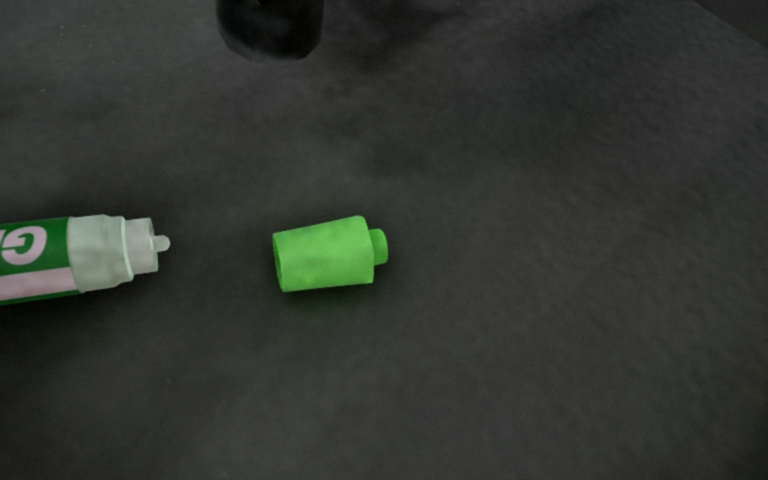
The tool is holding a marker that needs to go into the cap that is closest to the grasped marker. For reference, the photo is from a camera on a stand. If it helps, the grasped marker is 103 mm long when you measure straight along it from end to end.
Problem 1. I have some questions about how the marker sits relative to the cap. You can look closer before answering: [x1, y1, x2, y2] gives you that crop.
[0, 30, 370, 400]
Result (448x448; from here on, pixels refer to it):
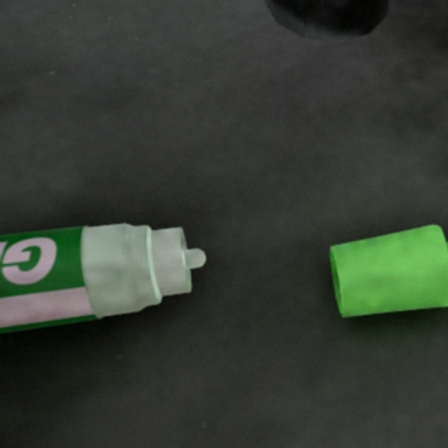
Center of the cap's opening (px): (336, 281)
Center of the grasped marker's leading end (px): (206, 257)
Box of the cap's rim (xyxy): [330, 249, 342, 314]
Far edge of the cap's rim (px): (333, 281)
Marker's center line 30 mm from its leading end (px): (33, 278)
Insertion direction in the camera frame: [0.95, -0.15, 0.27]
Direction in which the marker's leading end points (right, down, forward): [0.95, -0.13, 0.29]
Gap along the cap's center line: 24.4 mm
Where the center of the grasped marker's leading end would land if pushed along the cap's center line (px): (330, 239)
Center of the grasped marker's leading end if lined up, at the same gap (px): (214, 301)
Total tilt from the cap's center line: 2°
